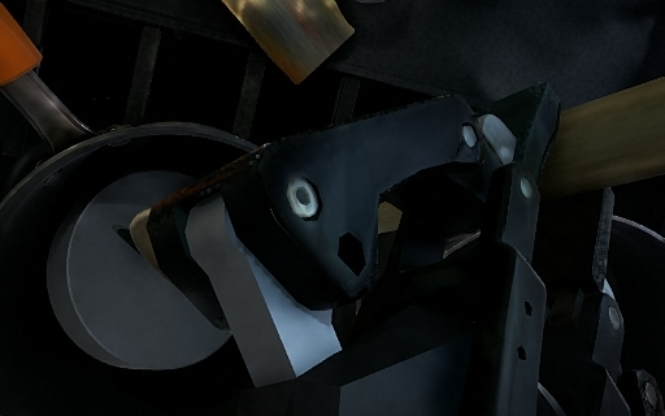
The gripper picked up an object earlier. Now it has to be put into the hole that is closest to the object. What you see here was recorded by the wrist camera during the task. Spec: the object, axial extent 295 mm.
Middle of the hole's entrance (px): (168, 267)
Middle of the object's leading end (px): (160, 268)
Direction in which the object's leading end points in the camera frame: [-0.67, 0.20, 0.71]
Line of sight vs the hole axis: 25.4 degrees
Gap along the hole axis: 1 mm
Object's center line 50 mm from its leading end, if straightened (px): (211, 256)
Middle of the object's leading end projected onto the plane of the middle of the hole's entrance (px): (159, 268)
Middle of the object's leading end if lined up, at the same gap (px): (169, 267)
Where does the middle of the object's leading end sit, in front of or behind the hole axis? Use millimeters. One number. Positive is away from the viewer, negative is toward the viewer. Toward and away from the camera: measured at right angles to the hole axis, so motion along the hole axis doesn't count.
-5
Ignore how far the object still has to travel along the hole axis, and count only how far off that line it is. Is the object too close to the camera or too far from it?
Too close
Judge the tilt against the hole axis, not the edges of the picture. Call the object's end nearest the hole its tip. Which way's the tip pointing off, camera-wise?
Toward the camera.
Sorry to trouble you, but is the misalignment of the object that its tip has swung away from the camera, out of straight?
No
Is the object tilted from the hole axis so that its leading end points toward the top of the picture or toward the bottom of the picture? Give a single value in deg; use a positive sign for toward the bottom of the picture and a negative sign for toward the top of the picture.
0.9
